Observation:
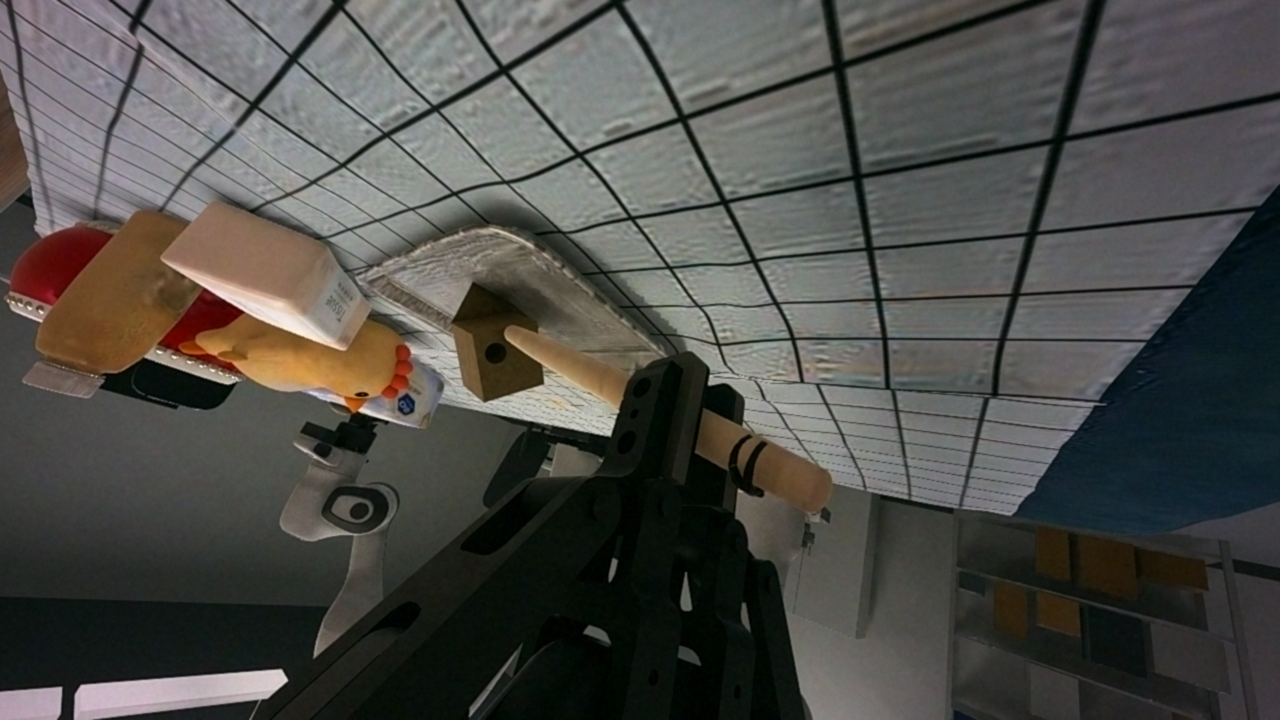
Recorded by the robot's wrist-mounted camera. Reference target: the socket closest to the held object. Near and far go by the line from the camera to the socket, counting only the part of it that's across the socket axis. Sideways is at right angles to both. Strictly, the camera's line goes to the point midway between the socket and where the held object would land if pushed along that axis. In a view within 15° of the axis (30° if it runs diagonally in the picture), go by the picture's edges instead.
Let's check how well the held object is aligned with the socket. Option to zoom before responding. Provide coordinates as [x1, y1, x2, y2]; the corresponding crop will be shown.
[440, 270, 550, 380]
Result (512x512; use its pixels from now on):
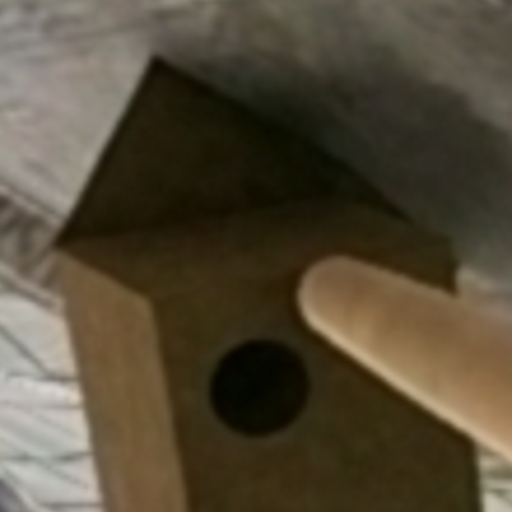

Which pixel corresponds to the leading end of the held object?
(338, 294)

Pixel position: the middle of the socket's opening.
(260, 387)

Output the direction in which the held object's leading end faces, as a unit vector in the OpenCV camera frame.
[-0.52, -0.19, 0.83]

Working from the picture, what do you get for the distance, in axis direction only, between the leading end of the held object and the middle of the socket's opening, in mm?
9.3 mm

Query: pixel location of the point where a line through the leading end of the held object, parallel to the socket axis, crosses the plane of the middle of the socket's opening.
(312, 282)

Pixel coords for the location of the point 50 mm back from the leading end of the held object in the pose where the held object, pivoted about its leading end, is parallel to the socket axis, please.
(503, 369)

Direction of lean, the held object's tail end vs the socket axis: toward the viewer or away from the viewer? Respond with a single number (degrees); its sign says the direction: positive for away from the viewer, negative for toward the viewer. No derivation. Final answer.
-9

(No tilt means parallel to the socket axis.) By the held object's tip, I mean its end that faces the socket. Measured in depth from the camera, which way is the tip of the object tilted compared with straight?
Away from the camera
